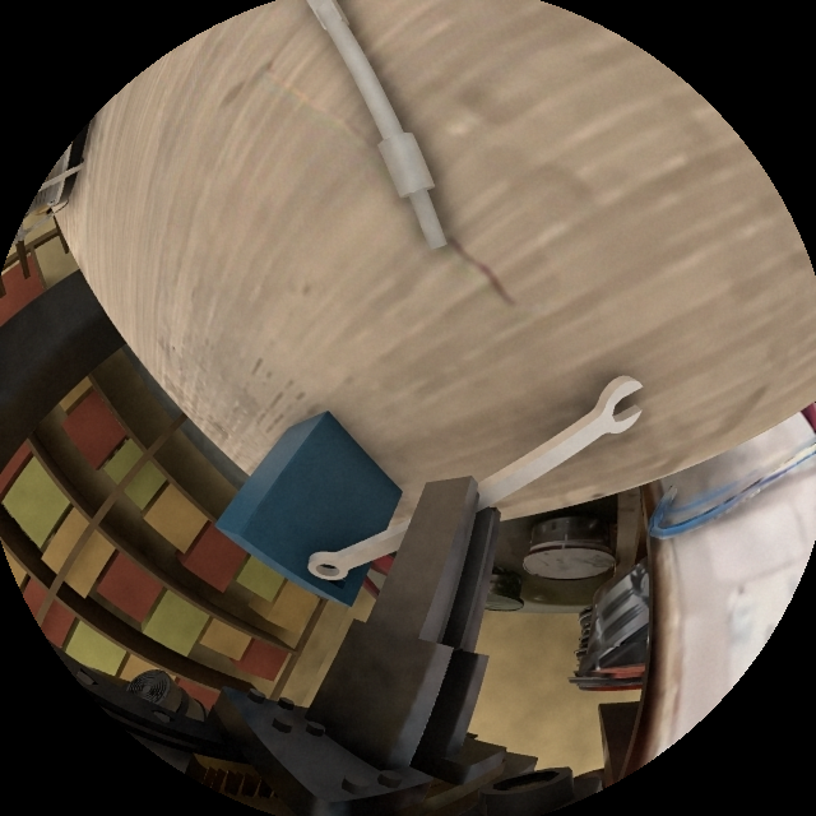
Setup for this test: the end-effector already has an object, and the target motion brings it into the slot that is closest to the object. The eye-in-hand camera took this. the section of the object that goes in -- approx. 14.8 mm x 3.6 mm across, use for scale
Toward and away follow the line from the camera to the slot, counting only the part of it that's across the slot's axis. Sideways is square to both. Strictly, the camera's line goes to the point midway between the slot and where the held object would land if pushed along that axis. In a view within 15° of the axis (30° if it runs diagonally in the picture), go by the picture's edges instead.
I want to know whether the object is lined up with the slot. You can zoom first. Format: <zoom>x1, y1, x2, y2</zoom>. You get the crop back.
<zoom>230, 450, 400, 620</zoom>
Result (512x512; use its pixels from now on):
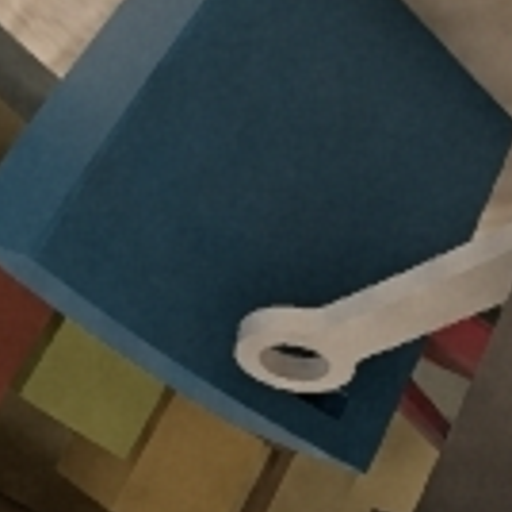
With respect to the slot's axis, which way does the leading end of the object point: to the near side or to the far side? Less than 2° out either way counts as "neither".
Near side
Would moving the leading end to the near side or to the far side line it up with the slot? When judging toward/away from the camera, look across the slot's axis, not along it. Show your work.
Leading end at (256, 366), slot at (307, 385)
Gap along the axis ≈ 3.8 mm
Pushed straight in, it lands at (241, 361)
Its miss has a component of 69.9 px to the near side
Scale that way ≈ 6.09 px/mm
Offset = 69.9 / 6.09 = 11.5 mm
So: Far side
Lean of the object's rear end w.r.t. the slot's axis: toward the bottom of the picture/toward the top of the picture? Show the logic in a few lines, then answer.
Leading end at (256, 366)
30 mm back along its center line: (435, 294)
If it were straight, that would be at (413, 408)
The difference has a component of 118.4 px toward the top of the picture
At about 8.93 px/mm, that's 118.4 / 8.93 = 13.3 mm
Its rear end leans asin(13.3 / 30) = 26° that way, so its leading end points toward the bottom of the picture
So: Up
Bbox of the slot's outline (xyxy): [260, 346, 350, 421]
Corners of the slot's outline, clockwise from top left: (274, 346), (350, 396), (338, 421), (260, 373)
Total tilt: 27°
